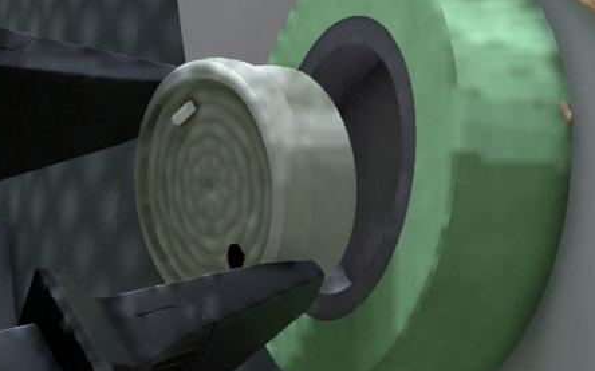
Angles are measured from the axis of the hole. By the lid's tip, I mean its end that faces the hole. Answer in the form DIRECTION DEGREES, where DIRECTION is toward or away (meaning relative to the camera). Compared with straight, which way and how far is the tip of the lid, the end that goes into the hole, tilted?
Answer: away 12
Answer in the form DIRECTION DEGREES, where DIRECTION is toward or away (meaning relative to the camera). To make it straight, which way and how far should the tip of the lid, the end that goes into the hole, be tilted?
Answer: toward 12
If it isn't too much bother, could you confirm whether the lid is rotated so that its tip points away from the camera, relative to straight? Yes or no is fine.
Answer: Yes
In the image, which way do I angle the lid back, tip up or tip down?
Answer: Tip down
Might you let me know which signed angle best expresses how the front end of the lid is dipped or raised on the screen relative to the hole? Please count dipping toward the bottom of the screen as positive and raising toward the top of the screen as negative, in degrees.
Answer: -10°
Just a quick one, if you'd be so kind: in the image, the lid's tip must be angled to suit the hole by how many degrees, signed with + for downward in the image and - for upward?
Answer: +10°
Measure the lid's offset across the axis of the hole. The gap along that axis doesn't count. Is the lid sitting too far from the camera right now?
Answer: Yes
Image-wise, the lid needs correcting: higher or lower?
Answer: Higher
